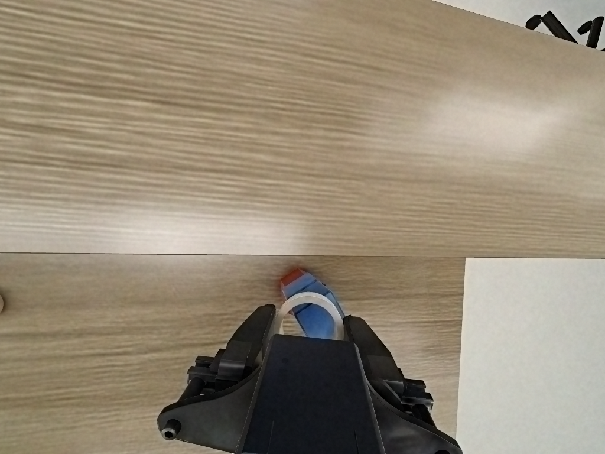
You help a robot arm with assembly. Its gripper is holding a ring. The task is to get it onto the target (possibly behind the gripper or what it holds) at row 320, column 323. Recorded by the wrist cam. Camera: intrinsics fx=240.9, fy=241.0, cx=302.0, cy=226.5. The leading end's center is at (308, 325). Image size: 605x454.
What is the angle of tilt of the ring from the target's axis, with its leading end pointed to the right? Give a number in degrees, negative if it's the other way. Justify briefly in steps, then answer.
Leading end at (308, 325)
10 mm back along its center line: (308, 329)
If it were straight, that would be at (312, 332)
The difference has a component of 4.0 px to the left
At about 1.67 px/mm, that's 4.0 / 1.67 = 2.4 mm
Its back end leans asin(2.4 / 10) = 14° that way, so its leading end points to the right
Final answer: 14
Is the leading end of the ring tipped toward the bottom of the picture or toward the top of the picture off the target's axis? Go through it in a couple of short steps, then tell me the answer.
Leading end at (308, 325)
10 mm back along its center line: (308, 329)
If it were straight, that would be at (312, 332)
The difference has a component of 2.2 px toward the top of the picture
At about 1.7 px/mm, that's 2.2 / 1.7 = 1.3 mm
Its back end leans asin(1.3 / 10) = 7° that way, so its leading end points toward the bottom of the picture
Final answer: Down
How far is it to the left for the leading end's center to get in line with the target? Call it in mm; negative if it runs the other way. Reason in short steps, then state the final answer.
Leading end at (308, 325), target at (323, 320)
Gap along the axis ≈ 6.3 mm
Pushed straight on, it lands at (306, 321)
Its miss has a component of 17.2 px to the left
Scale that way ≈ 1.48 px/mm
Offset = 17.2 / 1.48 = 11.6 mm
Final answer: -11.6
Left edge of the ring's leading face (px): (276, 325)
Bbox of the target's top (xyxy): [293, 289, 351, 352]
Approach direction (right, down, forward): [-0.22, -0.01, 0.98]
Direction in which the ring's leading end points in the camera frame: [0.03, 0.12, 0.99]
